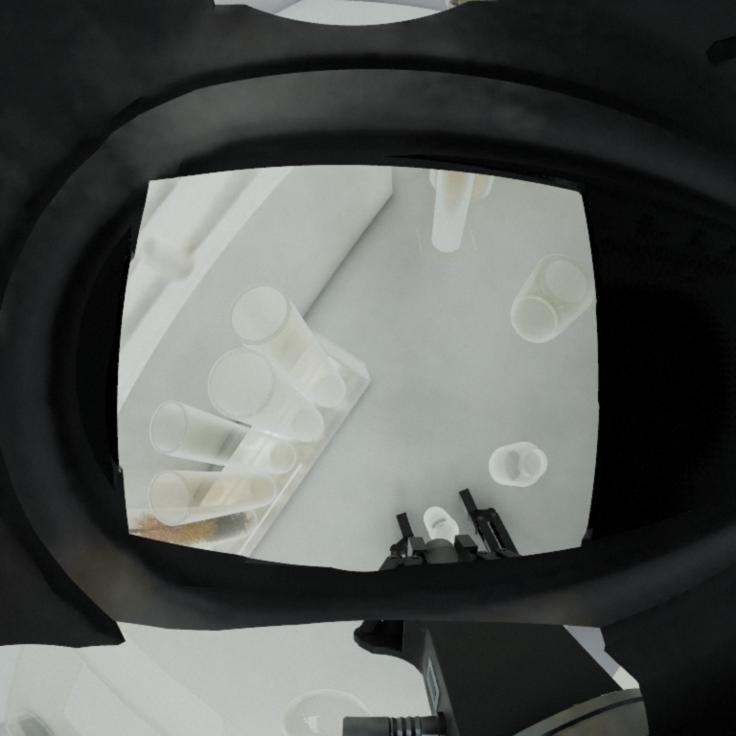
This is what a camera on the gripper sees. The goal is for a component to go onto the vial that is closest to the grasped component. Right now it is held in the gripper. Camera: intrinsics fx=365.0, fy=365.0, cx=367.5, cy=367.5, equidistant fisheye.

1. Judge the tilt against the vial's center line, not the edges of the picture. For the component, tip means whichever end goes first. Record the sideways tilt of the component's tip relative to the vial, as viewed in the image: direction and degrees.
Left, 5.8°
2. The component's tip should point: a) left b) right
b
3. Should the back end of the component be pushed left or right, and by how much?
Left, 5.8°
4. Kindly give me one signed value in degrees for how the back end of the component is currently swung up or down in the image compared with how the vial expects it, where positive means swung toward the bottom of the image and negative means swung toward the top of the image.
+12.6°
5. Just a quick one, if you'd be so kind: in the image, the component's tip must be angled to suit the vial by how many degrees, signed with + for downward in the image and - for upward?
+12.6°
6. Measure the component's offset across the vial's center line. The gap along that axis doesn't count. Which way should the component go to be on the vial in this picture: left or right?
right
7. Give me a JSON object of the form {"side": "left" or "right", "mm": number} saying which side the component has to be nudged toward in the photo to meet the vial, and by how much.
{"side": "right", "mm": 8}
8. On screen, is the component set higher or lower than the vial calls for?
lower
